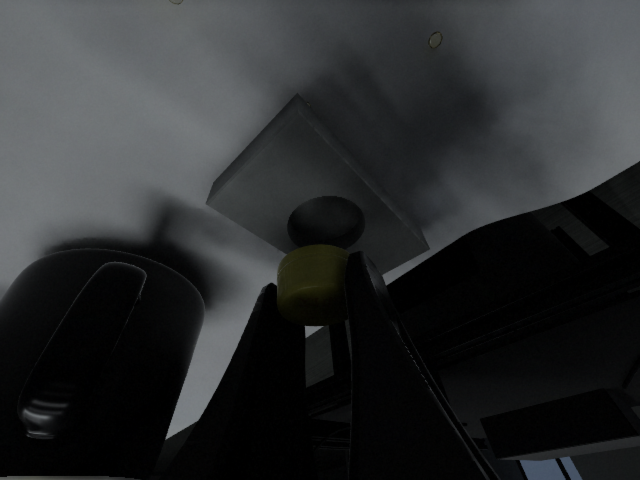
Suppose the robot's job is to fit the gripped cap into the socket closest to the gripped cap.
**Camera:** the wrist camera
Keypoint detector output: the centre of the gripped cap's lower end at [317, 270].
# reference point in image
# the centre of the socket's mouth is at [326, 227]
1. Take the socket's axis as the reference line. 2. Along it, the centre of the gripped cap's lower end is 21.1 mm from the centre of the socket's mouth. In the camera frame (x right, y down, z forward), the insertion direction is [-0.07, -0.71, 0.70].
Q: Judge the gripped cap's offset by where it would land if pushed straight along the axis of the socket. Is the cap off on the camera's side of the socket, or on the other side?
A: the other side
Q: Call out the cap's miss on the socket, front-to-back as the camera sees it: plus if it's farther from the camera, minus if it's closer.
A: +2.7 mm
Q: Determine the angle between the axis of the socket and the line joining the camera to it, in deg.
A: 43
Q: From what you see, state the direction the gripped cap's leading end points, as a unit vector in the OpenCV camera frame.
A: [-0.06, -0.73, 0.68]
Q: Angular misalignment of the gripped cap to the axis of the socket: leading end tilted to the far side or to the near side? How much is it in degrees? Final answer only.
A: 1° to the near side
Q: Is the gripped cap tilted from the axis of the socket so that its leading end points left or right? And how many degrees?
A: 0°
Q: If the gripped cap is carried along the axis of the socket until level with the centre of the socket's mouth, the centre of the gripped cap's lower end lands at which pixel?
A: [314, 233]
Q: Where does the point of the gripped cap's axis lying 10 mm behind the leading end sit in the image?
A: [319, 292]
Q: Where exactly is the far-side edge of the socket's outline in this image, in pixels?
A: [328, 253]
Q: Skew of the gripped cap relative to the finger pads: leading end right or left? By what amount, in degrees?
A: 1° left
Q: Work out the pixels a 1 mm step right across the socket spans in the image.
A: 2.3
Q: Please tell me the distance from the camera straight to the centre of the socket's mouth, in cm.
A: 11.9 cm
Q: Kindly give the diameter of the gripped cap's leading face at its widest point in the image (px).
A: 80
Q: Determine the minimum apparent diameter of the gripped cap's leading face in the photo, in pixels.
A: 48
